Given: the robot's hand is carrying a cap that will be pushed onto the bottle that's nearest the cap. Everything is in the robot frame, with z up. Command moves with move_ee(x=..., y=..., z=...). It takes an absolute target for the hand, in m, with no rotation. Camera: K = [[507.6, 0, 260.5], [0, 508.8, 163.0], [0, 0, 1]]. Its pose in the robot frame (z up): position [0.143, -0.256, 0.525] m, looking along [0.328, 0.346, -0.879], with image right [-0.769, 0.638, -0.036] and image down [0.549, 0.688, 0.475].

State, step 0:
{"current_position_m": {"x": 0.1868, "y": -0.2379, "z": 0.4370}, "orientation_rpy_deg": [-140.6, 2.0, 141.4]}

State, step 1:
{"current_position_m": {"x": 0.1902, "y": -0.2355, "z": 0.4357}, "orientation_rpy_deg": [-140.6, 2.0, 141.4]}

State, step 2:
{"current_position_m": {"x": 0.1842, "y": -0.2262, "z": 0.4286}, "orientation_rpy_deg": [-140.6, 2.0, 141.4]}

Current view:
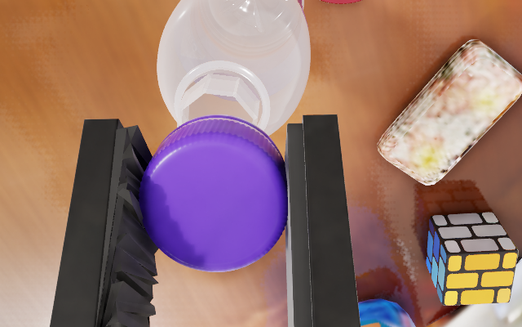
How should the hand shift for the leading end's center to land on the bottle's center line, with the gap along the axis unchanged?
move_ee(x=0.1906, y=-0.2261, z=0.4286)

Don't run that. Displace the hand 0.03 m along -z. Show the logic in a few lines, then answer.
Now at {"x": 0.1842, "y": -0.2262, "z": 0.4286}
Move by {"x": 0.0000, "y": 0.0000, "z": -0.0300}
x: 0.1842 + 0.0000 = 0.1842
y: -0.2262 + 0.0000 = -0.2262
z: 0.4286 - 0.0300 = 0.3986
Answer: move_ee(x=0.1842, y=-0.2262, z=0.3986)

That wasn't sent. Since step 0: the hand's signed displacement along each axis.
{"x": -0.0026, "y": 0.0117, "z": -0.0084}
